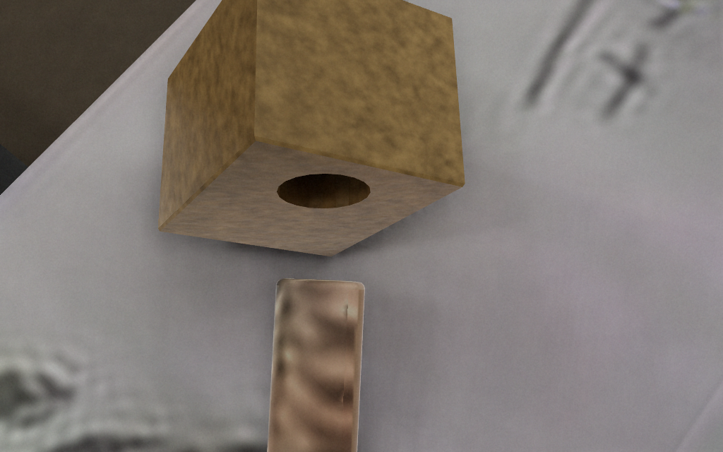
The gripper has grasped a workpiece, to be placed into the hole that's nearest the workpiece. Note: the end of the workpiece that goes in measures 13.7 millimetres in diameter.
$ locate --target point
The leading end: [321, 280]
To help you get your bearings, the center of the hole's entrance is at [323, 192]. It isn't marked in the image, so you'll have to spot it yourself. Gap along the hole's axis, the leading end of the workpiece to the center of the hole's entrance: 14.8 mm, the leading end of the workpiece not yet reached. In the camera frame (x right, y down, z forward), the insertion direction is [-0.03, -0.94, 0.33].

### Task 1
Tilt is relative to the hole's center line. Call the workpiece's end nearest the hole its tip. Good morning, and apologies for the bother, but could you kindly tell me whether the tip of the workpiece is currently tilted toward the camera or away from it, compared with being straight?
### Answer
Toward

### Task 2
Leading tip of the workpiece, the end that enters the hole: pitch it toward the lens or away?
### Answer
Away

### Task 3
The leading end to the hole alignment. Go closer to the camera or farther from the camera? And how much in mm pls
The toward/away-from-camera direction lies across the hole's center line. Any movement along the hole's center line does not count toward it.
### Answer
farther, 0.3 mm

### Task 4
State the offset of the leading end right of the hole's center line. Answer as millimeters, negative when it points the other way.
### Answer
-0.6

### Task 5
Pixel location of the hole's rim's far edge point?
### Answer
[323, 208]

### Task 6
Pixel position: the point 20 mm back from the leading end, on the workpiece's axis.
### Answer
[314, 410]

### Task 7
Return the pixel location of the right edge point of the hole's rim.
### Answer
[370, 191]

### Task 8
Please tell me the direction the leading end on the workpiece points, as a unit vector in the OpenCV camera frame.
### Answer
[0.05, -1.00, 0.06]

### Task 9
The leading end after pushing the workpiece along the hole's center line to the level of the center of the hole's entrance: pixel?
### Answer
[320, 191]

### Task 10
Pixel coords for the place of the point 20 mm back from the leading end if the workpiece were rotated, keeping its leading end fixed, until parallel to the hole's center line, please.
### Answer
[322, 412]
